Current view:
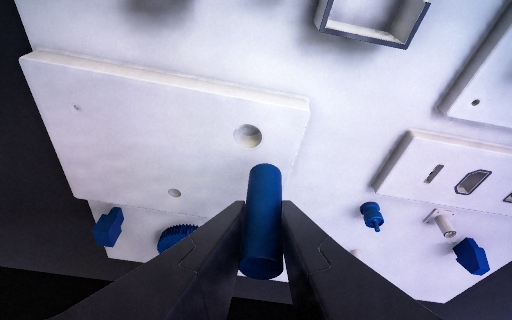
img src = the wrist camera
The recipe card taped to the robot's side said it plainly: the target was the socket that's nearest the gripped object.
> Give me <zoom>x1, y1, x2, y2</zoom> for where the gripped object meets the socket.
<zoom>170, 120, 370, 320</zoom>
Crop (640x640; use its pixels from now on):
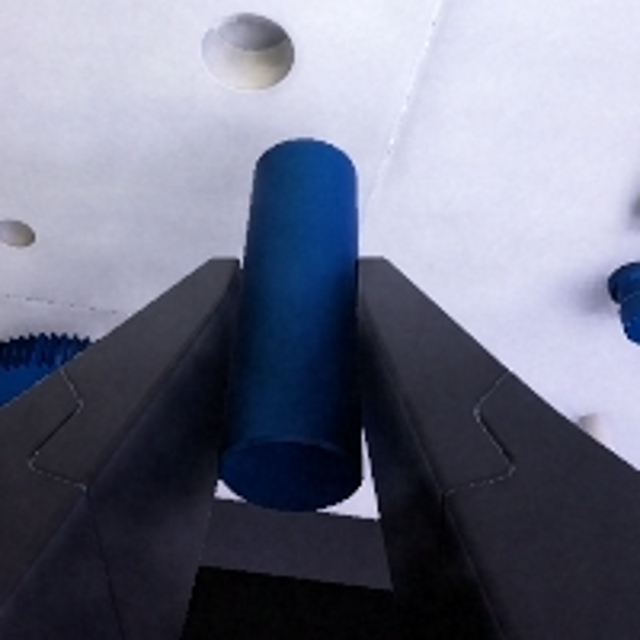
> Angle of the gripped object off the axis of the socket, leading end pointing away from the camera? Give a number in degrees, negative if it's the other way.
0
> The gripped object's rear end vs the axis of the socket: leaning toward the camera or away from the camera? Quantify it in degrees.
0°
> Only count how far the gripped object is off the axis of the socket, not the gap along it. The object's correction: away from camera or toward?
Toward the camera.
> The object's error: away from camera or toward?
Away from the camera.
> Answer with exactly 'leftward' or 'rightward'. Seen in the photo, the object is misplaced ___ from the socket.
rightward
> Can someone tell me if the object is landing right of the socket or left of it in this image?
It's landing right of it.
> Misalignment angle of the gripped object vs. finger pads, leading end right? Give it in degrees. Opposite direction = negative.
1
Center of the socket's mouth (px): (247, 54)
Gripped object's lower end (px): (305, 175)
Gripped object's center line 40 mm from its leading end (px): (293, 403)
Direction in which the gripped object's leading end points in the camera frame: [0.06, -0.63, 0.77]
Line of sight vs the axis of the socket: 34°
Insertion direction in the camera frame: [0.05, -0.63, 0.77]
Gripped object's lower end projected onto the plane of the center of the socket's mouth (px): (309, 69)
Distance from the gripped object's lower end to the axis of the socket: 11.6 mm
